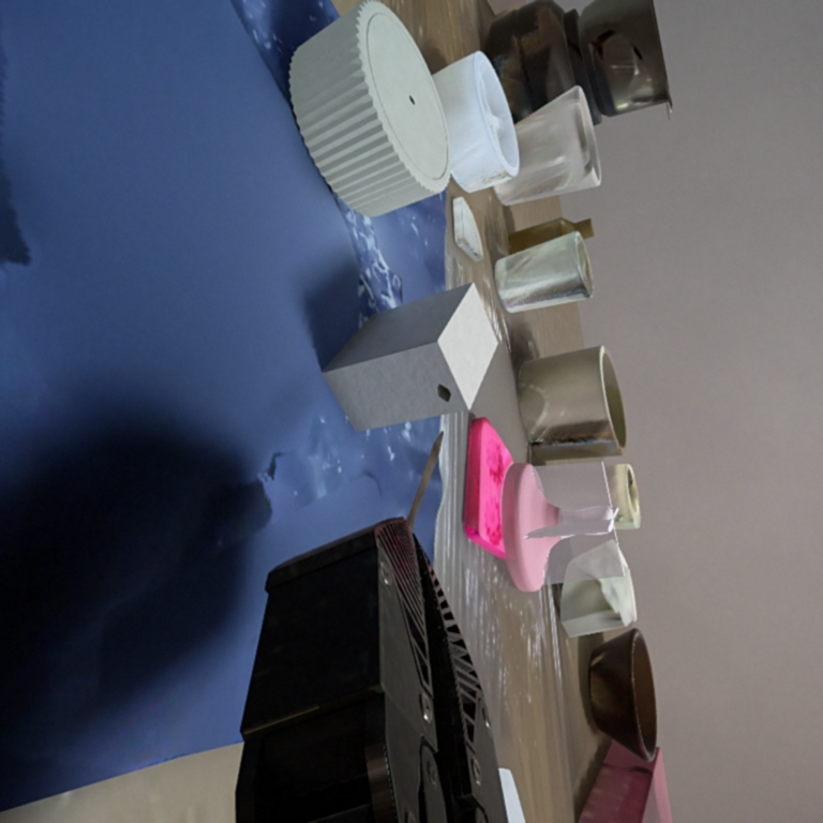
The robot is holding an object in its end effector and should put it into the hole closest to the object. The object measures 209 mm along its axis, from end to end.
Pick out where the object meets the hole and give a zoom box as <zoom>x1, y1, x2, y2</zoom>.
<zoom>370, 340, 510, 480</zoom>
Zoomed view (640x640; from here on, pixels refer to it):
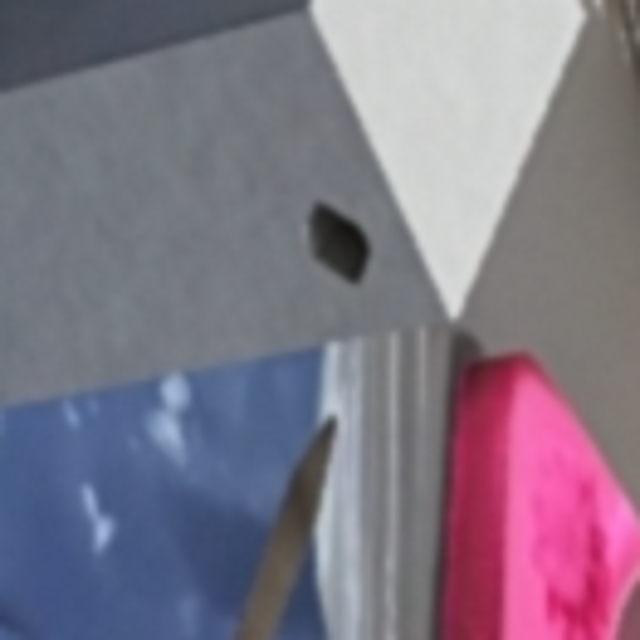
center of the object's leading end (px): x=334, y=417
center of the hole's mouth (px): x=337, y=243
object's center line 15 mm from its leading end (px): x=291, y=536
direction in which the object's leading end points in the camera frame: [0.27, -0.60, 0.76]
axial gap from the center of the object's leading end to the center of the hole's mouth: 17.0 mm
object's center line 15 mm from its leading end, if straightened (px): x=281, y=530
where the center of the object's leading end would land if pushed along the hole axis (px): x=387, y=304
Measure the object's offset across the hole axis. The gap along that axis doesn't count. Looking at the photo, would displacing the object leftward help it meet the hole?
Yes
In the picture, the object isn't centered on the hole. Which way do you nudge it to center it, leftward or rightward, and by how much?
Leftward, 6.3 mm
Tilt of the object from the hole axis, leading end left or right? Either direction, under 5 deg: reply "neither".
neither
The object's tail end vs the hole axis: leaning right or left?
right
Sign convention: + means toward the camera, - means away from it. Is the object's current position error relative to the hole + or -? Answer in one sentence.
The error is -.
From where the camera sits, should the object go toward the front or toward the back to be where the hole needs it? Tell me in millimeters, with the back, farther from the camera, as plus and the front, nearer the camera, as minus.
-3.6 mm
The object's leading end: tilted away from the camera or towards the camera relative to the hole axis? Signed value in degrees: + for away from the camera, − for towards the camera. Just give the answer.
0
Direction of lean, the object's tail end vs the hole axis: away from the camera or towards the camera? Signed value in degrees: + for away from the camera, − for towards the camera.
0
